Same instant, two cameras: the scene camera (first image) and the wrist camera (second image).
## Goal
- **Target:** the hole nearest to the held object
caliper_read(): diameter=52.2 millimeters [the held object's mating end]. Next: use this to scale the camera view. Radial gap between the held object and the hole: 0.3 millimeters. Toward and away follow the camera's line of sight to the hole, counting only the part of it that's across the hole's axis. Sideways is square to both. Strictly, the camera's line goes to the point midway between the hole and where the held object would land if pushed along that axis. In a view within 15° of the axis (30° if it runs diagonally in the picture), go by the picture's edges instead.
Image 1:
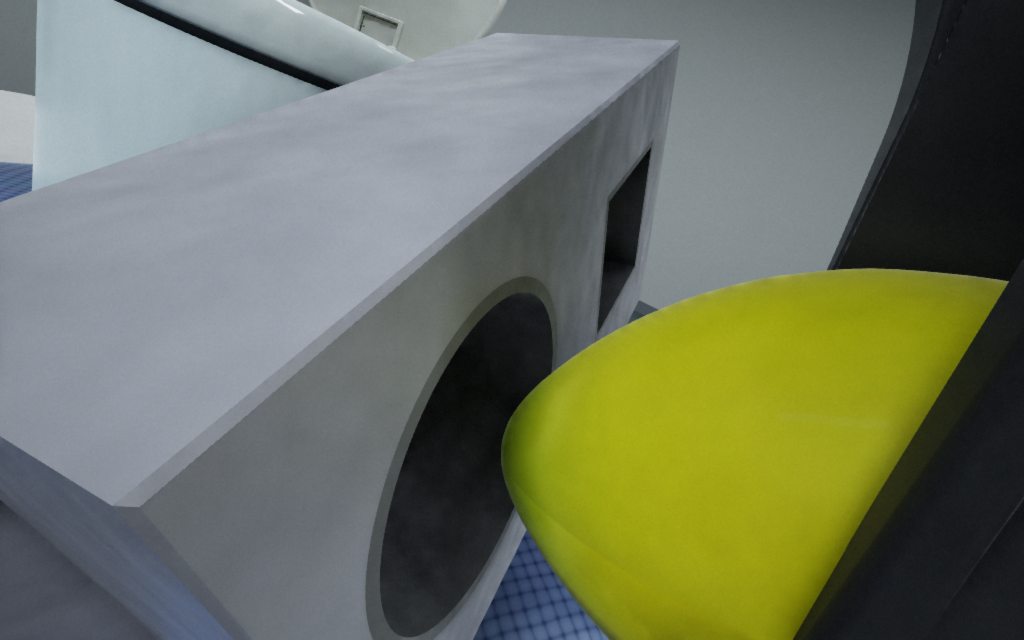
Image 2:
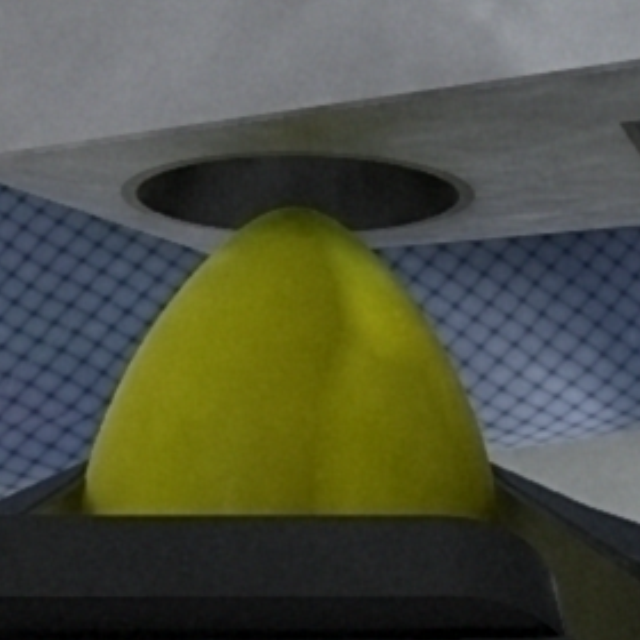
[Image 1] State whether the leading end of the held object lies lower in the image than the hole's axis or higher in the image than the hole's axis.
Higher
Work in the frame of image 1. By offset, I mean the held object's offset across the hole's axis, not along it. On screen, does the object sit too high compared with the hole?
Yes
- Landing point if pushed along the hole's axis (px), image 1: (491, 436)
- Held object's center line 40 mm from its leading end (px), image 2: (288, 502)
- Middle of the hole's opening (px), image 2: (298, 200)
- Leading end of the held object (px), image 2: (295, 212)
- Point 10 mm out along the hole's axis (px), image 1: (547, 478)
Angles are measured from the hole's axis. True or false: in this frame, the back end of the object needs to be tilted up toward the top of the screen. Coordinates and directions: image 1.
False
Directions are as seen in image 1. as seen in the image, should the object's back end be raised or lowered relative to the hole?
it should be lowered.
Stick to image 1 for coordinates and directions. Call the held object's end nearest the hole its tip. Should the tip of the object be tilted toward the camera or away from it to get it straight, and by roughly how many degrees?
Toward the camera, 5°
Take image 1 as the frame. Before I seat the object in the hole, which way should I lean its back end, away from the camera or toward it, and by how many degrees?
Away from the camera, by 5 degrees.
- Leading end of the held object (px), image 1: (507, 442)
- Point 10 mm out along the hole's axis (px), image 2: (297, 263)
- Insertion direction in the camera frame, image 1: [-0.90, -0.25, 0.36]
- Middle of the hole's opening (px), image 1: (488, 455)
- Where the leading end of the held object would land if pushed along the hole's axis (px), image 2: (295, 194)
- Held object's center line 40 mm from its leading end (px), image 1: (807, 500)
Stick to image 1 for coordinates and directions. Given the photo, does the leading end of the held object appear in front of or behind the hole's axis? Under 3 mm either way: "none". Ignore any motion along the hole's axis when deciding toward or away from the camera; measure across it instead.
none
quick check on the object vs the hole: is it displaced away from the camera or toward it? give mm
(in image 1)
toward the camera, 2 mm
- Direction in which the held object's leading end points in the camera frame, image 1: [-0.91, -0.08, 0.40]
